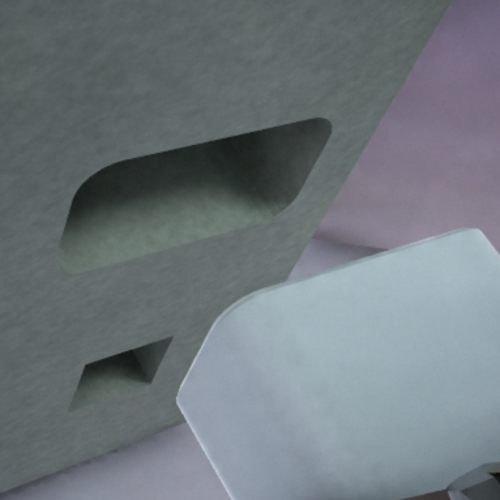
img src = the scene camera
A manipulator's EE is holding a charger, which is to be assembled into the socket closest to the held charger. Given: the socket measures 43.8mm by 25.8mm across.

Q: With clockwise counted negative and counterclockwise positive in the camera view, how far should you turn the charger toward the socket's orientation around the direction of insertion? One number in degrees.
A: +2°
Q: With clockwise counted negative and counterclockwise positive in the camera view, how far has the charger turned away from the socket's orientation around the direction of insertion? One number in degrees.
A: -2°
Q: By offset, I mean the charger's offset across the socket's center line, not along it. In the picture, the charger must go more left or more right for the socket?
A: More left
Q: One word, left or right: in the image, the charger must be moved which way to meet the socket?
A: left
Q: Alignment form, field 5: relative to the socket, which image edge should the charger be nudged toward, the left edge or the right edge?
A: Left edge
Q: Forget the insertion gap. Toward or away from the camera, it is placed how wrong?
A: Too much toward the camera
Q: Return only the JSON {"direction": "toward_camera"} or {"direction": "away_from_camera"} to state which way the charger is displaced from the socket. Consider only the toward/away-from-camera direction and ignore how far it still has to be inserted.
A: {"direction": "toward_camera"}
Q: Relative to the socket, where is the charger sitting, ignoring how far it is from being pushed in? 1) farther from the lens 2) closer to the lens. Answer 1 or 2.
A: 2
